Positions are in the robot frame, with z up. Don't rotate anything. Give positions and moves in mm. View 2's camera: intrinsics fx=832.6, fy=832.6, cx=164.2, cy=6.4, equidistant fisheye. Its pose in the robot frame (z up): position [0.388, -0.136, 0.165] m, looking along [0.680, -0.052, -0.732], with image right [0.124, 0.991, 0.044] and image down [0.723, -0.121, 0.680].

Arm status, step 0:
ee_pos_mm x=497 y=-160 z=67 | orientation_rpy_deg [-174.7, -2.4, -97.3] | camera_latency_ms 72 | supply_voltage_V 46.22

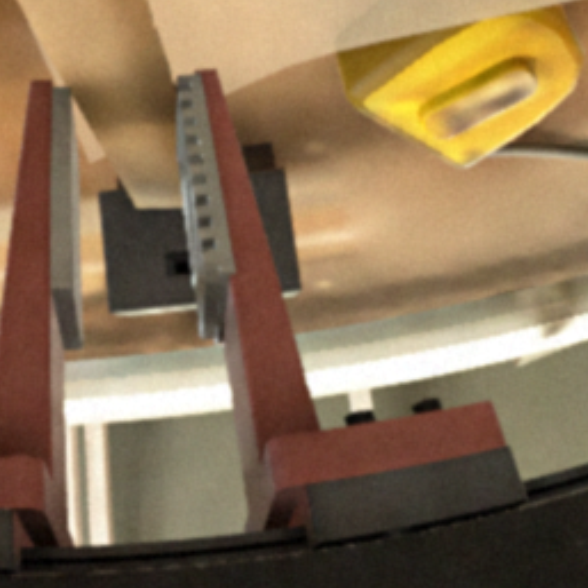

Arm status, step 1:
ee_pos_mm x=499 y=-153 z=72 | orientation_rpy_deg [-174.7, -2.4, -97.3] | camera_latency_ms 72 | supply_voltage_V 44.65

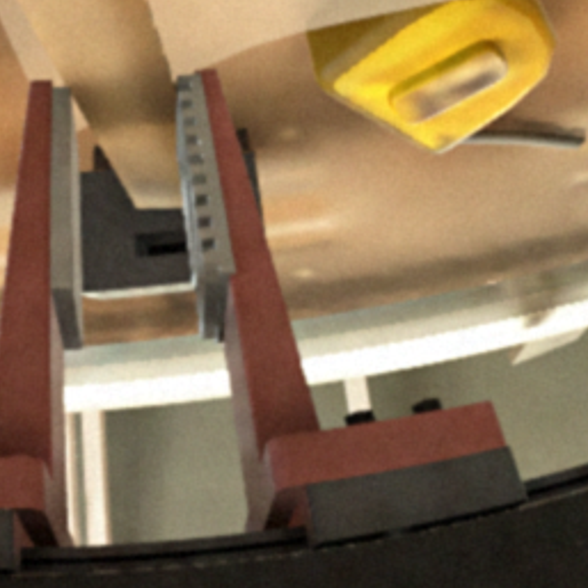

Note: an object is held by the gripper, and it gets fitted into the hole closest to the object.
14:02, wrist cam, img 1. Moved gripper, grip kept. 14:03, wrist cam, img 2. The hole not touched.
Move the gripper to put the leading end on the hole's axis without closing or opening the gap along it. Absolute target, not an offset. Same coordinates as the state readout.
x=501 y=-155 z=77
